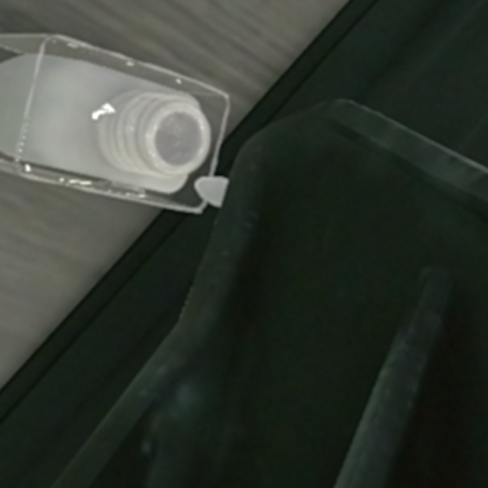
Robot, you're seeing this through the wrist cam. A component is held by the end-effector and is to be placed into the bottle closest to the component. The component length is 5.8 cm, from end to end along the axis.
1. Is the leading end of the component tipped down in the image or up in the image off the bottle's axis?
up
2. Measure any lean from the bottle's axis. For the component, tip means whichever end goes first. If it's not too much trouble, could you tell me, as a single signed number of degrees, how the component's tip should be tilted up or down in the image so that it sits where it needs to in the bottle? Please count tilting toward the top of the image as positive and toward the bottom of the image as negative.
-6°
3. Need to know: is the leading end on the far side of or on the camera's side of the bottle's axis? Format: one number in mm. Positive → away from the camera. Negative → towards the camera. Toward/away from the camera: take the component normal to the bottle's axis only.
4.6
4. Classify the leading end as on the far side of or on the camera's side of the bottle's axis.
far side
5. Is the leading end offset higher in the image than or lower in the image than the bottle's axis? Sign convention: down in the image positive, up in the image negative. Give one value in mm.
5.6
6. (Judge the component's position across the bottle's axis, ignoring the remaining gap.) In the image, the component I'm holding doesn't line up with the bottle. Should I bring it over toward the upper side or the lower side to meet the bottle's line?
upper
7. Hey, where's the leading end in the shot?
(202, 184)
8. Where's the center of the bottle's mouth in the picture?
(179, 138)
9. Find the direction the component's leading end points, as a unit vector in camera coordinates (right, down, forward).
[-0.65, -0.23, 0.72]
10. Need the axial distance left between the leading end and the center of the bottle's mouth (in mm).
0.6
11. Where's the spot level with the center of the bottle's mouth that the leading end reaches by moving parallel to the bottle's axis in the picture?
(200, 183)
